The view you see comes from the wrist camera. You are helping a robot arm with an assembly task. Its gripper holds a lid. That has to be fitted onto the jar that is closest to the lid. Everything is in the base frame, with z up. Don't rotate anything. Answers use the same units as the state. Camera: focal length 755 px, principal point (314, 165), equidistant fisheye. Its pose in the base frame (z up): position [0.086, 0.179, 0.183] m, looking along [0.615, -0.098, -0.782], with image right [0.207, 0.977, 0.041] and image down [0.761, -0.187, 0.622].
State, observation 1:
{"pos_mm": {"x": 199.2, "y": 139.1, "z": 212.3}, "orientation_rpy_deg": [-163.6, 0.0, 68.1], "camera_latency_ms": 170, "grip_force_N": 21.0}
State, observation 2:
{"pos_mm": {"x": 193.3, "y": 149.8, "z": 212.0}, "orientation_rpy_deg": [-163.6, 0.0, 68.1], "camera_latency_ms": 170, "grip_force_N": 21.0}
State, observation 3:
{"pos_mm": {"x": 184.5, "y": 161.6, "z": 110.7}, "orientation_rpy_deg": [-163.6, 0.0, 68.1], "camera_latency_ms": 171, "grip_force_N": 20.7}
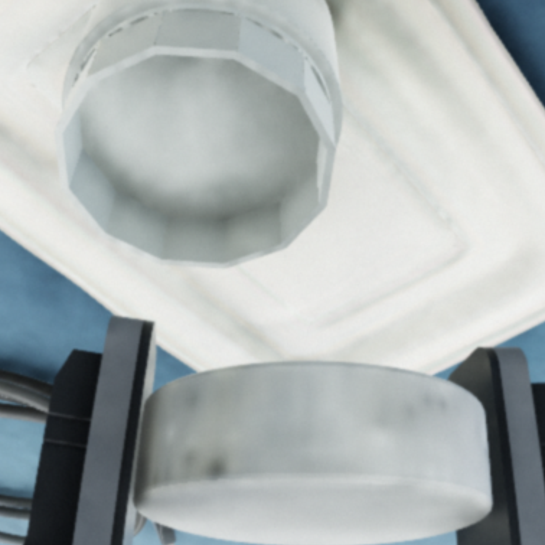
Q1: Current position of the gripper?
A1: {"x": 184.5, "y": 161.6, "z": 110.7}
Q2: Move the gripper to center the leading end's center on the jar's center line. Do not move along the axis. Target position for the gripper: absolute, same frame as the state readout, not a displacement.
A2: {"x": 155.8, "y": 148.6, "z": 110.7}
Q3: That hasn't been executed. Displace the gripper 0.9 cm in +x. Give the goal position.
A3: {"x": 193.5, "y": 161.6, "z": 110.7}
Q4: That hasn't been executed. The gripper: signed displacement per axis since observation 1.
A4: {"x": -14.7, "y": 22.5, "z": -101.6}
